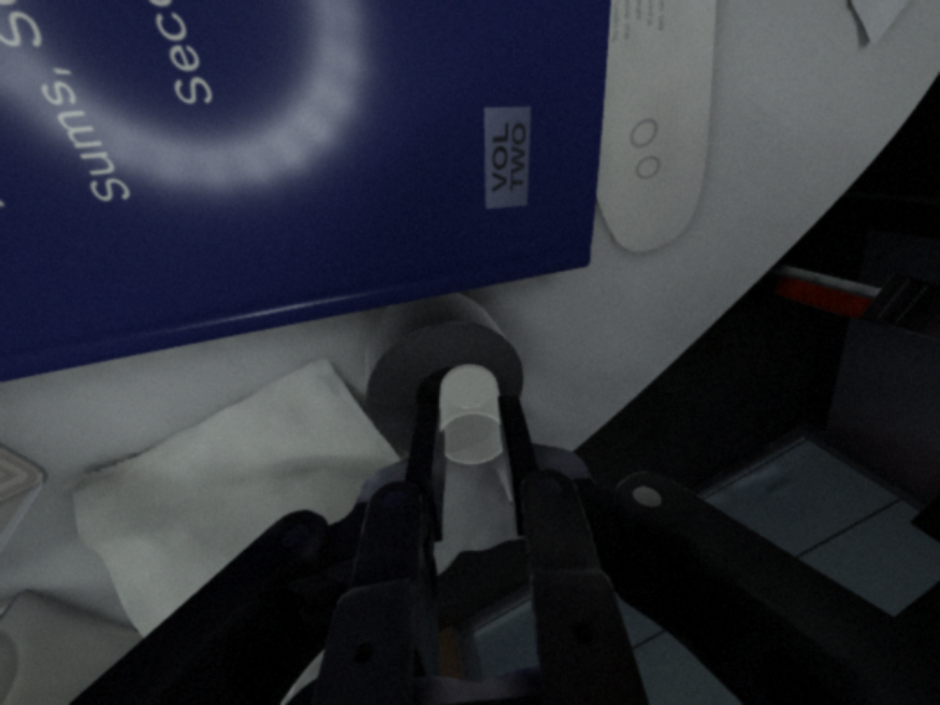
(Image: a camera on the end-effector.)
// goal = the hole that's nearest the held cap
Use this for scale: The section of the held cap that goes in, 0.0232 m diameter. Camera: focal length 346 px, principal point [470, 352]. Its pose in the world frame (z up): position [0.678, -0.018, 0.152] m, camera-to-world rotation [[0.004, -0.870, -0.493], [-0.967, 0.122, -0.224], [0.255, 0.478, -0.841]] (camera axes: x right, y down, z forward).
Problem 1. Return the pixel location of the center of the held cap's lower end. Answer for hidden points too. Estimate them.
[469, 387]
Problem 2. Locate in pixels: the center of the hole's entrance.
[449, 395]
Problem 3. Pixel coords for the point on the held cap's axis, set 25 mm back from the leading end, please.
[471, 431]
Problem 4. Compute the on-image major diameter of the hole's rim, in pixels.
67 px
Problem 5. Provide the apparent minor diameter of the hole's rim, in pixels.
53 px
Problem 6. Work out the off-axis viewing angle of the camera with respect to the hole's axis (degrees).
37.9 degrees
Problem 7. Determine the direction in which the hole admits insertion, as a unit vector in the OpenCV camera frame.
[-0.25, -0.48, 0.84]
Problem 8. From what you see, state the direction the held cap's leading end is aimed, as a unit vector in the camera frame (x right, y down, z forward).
[-0.04, -0.51, 0.86]
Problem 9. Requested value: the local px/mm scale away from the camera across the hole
1.9
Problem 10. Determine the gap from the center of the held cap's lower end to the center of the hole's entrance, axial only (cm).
0.54 cm
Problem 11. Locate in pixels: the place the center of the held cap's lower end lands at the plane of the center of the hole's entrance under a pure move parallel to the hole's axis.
[465, 379]
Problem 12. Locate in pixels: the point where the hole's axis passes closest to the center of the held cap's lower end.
[452, 403]
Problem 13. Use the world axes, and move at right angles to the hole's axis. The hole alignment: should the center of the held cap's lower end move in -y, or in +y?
+y
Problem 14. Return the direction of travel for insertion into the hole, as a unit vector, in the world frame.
[0.00, 0.00, -1.00]
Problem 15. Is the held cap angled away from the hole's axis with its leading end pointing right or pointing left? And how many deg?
right, 12.3 degrees
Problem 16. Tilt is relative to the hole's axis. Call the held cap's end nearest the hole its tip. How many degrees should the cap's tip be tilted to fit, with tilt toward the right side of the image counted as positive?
-12.3°
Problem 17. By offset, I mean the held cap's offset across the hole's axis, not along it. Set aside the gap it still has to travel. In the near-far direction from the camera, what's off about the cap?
It's too near the camera.
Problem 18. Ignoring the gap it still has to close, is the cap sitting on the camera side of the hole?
Yes
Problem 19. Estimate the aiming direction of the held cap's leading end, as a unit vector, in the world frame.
[0.02, -0.22, -0.98]
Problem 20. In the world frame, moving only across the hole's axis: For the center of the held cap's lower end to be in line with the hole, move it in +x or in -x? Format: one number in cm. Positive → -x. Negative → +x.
+0.68
